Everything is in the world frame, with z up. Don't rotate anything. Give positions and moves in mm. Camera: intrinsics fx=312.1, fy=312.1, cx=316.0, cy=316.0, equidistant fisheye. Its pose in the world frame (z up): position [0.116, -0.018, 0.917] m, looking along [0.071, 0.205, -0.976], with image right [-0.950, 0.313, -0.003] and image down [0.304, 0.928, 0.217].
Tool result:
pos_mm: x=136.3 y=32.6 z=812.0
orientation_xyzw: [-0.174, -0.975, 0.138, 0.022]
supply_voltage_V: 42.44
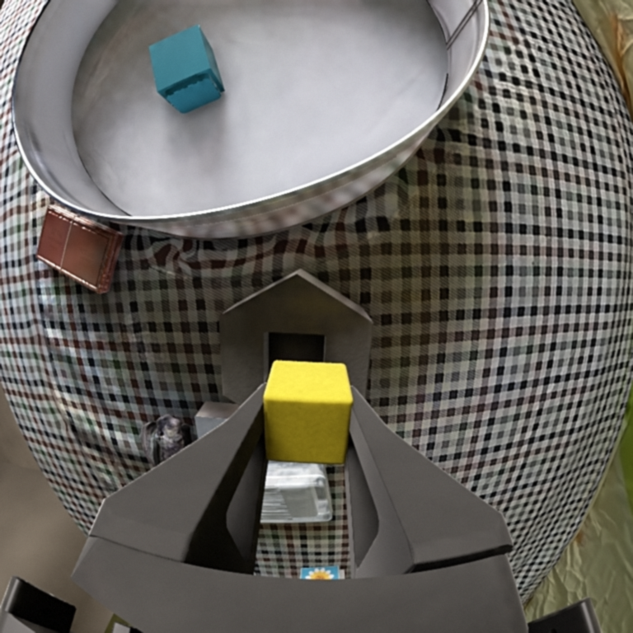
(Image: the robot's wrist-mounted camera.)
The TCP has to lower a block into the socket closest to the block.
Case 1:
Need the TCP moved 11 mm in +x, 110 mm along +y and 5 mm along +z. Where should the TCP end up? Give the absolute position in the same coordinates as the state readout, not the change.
x=147.3 y=142.6 z=817.0

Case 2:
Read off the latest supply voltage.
42.44 V

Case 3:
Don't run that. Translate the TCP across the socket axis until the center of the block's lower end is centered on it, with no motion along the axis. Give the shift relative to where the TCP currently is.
x=8.0 y=-1.8 z=0.0
